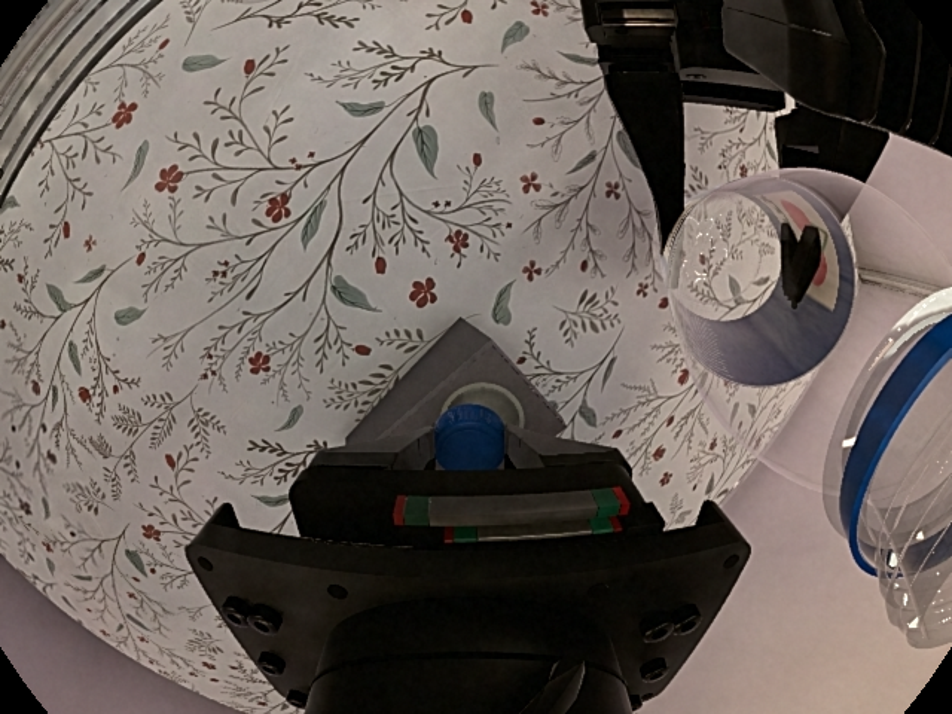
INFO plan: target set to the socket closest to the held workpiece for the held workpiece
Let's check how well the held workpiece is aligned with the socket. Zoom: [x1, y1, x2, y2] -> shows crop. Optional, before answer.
[380, 330, 550, 500]
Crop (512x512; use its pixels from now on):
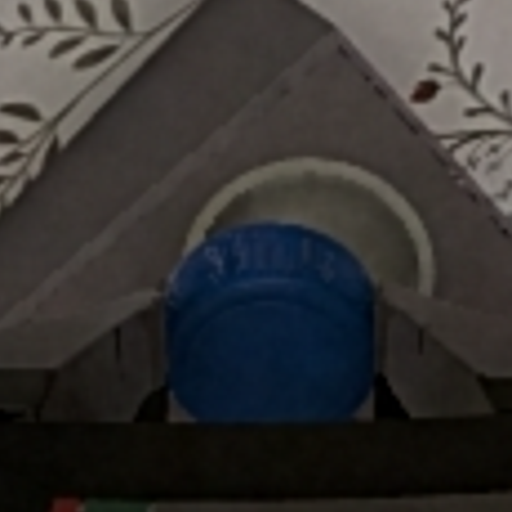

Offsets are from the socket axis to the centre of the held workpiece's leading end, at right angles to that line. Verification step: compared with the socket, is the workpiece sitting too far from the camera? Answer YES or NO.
NO

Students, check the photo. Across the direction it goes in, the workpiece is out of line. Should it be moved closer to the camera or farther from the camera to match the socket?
Farther

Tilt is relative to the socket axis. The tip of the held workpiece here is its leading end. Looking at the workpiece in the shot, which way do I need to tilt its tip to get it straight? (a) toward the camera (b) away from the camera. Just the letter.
b

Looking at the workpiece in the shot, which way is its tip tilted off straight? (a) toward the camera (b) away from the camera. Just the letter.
a
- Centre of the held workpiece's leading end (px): (271, 313)
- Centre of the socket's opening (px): (308, 278)
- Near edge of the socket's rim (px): (310, 172)
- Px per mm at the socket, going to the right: 6.5
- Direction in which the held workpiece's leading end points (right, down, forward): [0.00, -0.42, 0.91]
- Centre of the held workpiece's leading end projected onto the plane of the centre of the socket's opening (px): (273, 265)
